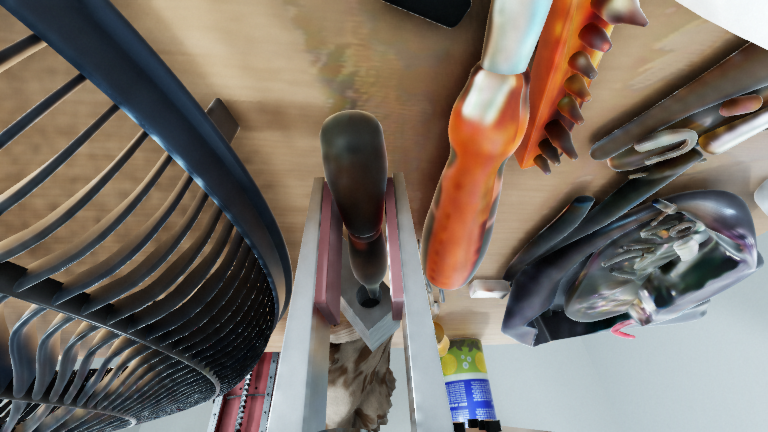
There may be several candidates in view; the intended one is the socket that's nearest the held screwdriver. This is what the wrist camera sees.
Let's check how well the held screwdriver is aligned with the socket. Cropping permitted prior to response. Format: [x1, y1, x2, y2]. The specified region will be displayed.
[320, 250, 420, 350]
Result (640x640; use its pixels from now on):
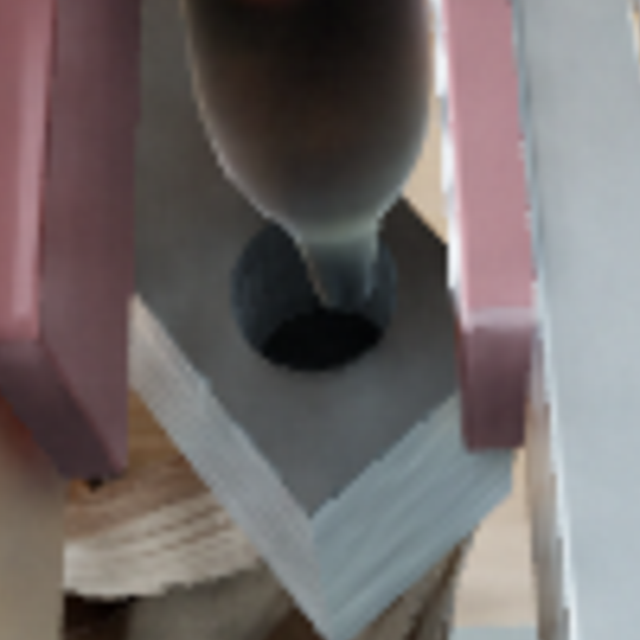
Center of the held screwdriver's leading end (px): (344, 290)
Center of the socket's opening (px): (314, 289)
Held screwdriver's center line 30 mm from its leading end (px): (319, 103)
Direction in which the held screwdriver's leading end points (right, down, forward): [0.03, 0.66, 0.75]
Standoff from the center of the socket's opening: 0.1 mm
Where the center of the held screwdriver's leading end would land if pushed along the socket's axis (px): (344, 291)
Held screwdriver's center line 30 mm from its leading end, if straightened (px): (327, 125)
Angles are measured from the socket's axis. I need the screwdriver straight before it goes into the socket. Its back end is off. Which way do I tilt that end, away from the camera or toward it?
Toward the camera.
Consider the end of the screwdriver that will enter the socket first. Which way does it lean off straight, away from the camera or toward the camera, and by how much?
Toward the camera, 4°
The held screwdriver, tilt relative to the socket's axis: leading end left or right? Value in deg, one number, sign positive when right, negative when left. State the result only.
1
